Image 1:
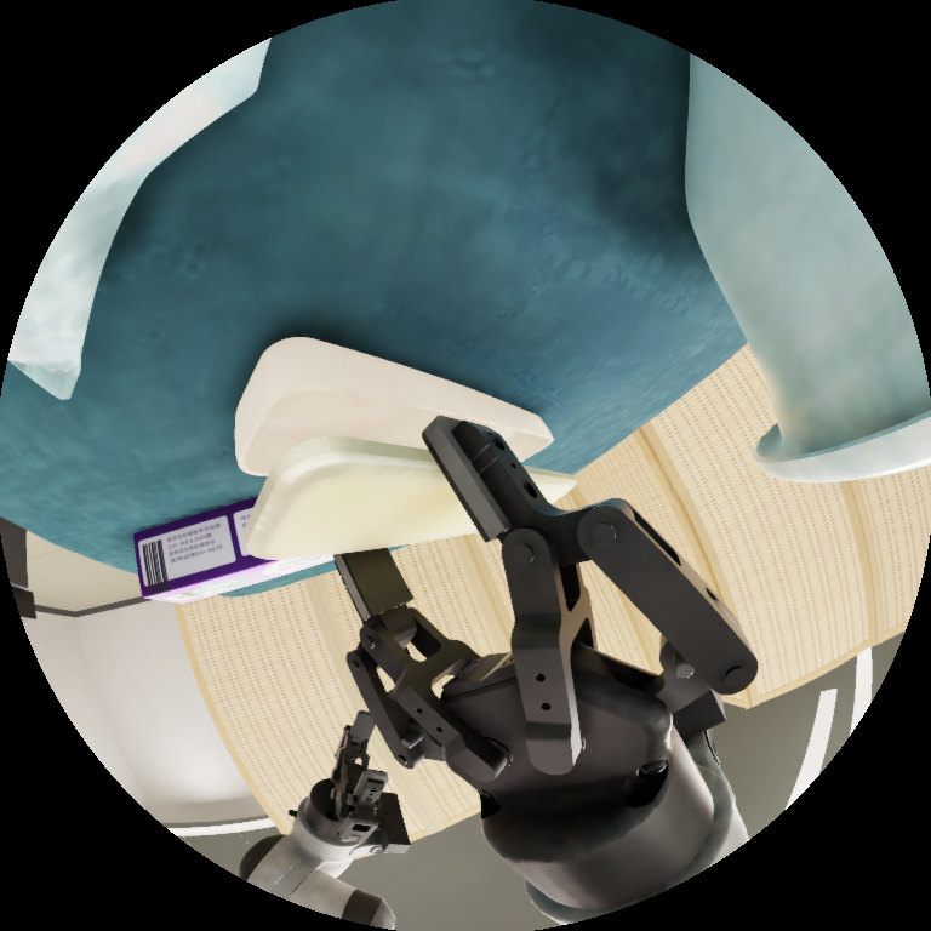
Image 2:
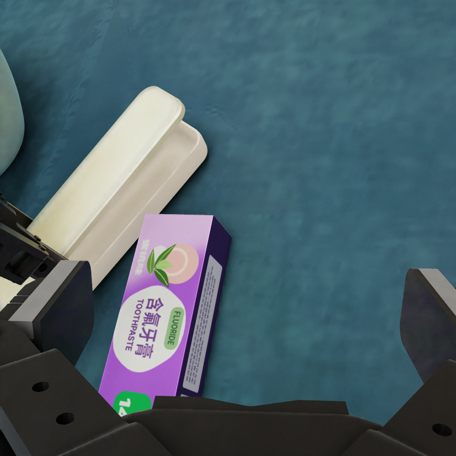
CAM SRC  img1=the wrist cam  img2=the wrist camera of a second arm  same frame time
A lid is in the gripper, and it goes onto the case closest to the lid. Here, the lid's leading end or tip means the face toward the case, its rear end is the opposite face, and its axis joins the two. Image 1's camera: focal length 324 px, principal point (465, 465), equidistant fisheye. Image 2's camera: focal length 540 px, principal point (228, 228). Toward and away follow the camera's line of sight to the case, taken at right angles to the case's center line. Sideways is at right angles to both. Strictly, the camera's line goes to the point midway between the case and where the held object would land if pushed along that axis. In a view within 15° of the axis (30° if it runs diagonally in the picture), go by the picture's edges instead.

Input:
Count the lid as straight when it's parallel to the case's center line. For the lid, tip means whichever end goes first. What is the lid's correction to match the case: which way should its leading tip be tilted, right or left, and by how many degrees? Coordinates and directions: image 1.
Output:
Right, 5 degrees
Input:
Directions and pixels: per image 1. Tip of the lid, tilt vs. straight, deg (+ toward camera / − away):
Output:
-7°
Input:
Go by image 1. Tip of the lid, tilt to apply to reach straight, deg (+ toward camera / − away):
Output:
7°
